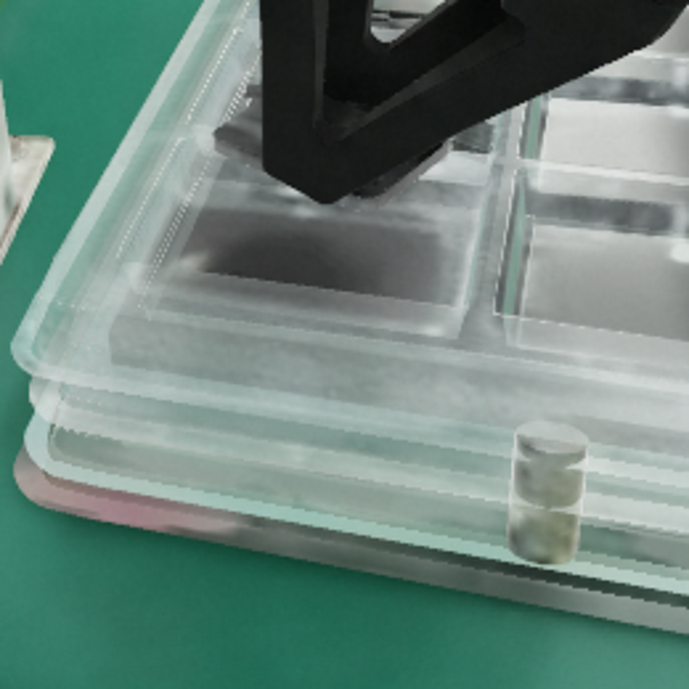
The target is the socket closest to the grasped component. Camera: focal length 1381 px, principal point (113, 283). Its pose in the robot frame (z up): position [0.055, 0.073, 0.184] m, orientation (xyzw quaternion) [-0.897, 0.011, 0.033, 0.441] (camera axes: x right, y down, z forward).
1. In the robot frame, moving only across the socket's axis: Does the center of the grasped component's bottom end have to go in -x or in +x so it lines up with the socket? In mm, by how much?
4.1 mm -x
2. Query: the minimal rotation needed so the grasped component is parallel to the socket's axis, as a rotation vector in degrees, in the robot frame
[0, -1, 0]
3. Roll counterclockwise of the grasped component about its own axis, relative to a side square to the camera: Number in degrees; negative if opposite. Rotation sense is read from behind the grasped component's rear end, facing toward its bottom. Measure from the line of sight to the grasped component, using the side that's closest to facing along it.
-33
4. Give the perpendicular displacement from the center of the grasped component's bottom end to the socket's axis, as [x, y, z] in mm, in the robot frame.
[-4.1, -7.9, 0.0]
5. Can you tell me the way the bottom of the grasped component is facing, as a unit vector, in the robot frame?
[-0.02, 0.00, -1.00]
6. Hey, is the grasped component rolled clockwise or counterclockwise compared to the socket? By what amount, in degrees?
24 deg clockwise
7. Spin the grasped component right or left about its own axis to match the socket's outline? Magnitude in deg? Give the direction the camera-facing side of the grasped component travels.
24 deg right
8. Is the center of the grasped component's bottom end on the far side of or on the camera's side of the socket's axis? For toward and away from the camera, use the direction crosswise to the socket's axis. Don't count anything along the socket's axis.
far side
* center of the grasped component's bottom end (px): (330, 149)
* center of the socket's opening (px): (312, 213)
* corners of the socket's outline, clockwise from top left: (184, 135), (494, 169), (467, 308), (119, 260)
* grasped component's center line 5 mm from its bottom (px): (331, 126)
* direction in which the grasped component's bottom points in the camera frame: [0.05, 0.79, 0.61]
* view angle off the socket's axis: 55 deg
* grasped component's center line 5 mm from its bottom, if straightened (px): (330, 126)
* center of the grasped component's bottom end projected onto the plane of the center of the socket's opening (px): (328, 189)
